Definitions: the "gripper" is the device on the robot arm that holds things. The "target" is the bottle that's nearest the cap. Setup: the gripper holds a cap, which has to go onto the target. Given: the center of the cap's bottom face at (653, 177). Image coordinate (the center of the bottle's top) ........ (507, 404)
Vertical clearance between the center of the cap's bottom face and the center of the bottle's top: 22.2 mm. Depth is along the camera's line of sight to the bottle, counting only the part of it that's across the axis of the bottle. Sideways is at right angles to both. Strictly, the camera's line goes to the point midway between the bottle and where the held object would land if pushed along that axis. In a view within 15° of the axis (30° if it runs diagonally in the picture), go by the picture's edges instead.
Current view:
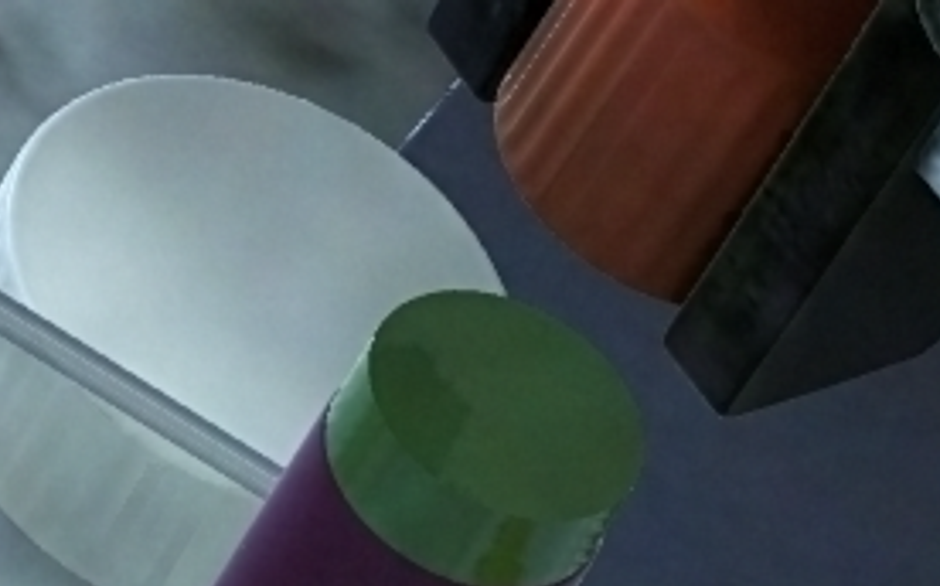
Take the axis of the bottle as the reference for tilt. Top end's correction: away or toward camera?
toward

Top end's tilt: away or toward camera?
away

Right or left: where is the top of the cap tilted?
right

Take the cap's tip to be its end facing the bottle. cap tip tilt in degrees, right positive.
-2.3

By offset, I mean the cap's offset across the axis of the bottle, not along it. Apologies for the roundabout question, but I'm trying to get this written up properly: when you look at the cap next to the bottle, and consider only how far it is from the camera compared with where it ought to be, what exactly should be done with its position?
Move it closer to the camera

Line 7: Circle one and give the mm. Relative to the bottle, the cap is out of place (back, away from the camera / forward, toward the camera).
Back, away from the camera, 2.0 mm

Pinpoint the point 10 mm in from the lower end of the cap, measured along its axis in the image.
(722, 77)

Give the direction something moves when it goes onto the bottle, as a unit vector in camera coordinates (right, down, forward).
[-0.39, 0.61, 0.69]

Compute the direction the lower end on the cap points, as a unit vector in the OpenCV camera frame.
[-0.43, 0.62, 0.66]

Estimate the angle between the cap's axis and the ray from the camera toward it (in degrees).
52.6

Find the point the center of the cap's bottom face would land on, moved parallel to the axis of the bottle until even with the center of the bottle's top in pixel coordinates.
(521, 389)

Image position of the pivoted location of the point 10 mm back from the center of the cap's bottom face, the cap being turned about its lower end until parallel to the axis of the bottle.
(715, 78)
